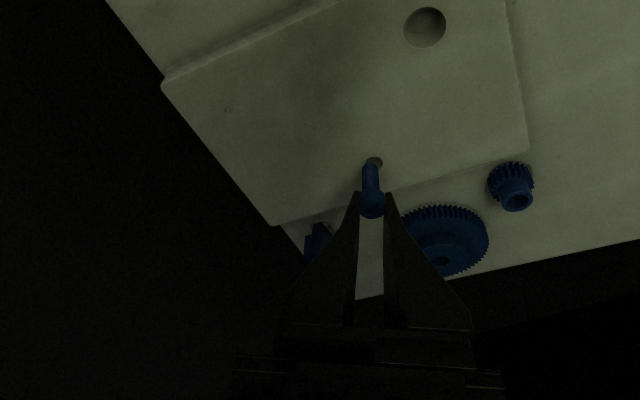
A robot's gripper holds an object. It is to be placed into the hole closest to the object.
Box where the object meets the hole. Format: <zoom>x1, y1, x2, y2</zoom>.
<zoom>320, 140, 420, 240</zoom>
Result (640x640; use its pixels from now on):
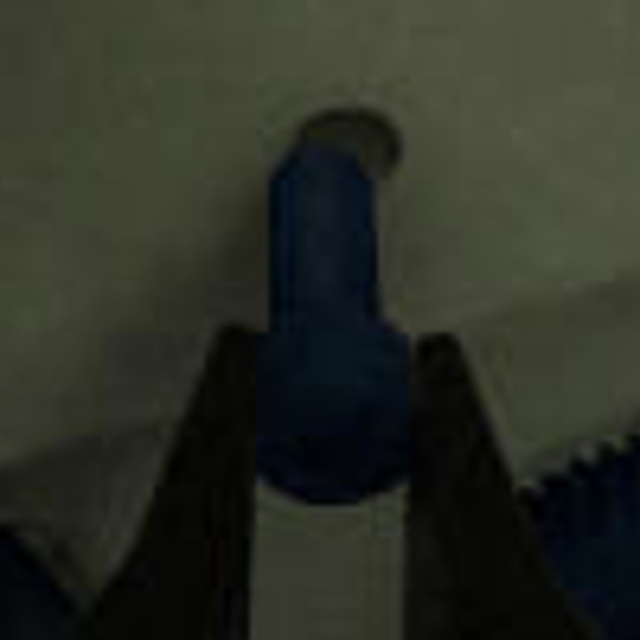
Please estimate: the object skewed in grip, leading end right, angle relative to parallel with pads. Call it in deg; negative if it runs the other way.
-3
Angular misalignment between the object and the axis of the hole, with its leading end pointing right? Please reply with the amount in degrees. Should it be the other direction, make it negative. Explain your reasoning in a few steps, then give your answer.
Leading end at [320, 186]
20 mm back along its center line: [329, 367]
If it were straight, that would be at [329, 365]
The difference has a component of 0.1 px right
At about 13.86 px/mm, that's 0.1 / 13.86 = 0.0 mm
Its tail end leans asin(0.0 / 20) = 0° that way
Answer: 0
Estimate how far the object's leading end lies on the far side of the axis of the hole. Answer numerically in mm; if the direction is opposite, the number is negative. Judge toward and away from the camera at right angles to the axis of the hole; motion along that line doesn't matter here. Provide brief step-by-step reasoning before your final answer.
Leading end at [320, 186], hole at [345, 151]
Gap along the axis ≈ 10.1 mm
Pushed straight in, it lands at [315, 105]
Its miss has a component of 48.8 px toward the camera
Scale that way ≈ 9.61 px/mm
Offset = 48.8 / 9.61 = 5.1 mm
Answer: -5.1
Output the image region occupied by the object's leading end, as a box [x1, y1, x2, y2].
[267, 146, 373, 225]
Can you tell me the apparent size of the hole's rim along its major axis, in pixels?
112 px
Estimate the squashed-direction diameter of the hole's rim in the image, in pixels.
85 px
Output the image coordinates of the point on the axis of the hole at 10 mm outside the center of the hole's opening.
[351, 233]
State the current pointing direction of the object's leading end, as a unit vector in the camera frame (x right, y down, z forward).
[0.05, -0.71, 0.71]
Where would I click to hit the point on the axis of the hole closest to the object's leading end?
[351, 233]
